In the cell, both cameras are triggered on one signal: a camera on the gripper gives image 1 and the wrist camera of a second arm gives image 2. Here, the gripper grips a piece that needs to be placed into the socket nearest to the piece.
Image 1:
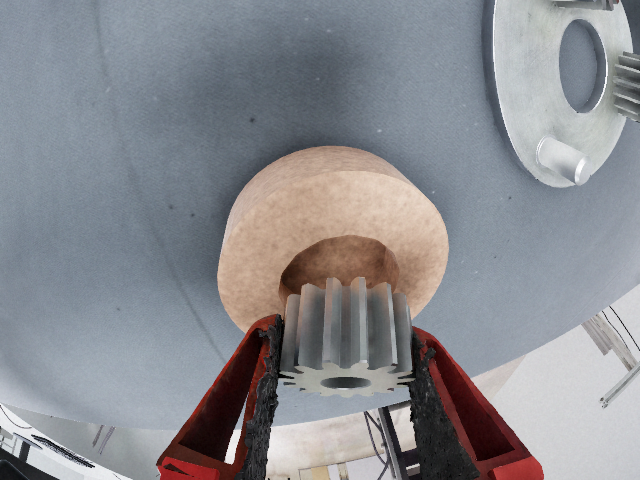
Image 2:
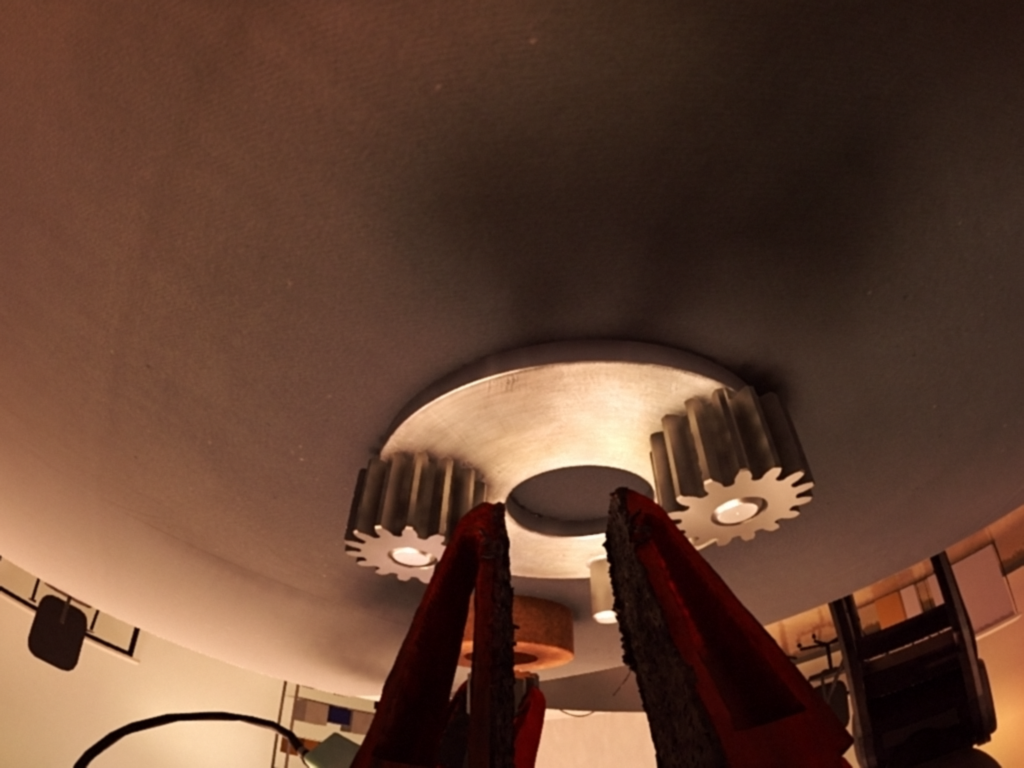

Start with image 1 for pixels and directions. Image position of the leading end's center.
[347, 311]

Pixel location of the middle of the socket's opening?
[340, 287]

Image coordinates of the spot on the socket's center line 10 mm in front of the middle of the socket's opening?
[347, 307]

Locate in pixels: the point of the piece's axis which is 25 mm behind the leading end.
[346, 382]

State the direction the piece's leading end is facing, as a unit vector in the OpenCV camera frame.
[0.06, -0.73, 0.68]

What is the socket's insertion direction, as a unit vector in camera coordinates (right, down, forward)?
[-0.16, -0.55, 0.82]

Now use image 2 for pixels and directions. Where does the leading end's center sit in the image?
[503, 674]

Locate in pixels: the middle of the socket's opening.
[501, 658]

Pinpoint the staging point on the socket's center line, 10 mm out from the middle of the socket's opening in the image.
[500, 674]

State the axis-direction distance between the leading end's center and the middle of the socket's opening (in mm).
9.6 mm

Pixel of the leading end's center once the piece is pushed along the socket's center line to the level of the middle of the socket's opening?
[503, 659]

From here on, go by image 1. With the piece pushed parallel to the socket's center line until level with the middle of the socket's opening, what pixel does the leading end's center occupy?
[341, 292]

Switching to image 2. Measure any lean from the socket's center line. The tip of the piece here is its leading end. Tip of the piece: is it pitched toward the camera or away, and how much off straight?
Toward, 18°

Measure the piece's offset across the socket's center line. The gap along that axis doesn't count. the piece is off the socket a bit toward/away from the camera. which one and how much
away, 1.6 mm

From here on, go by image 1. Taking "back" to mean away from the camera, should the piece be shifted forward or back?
forward
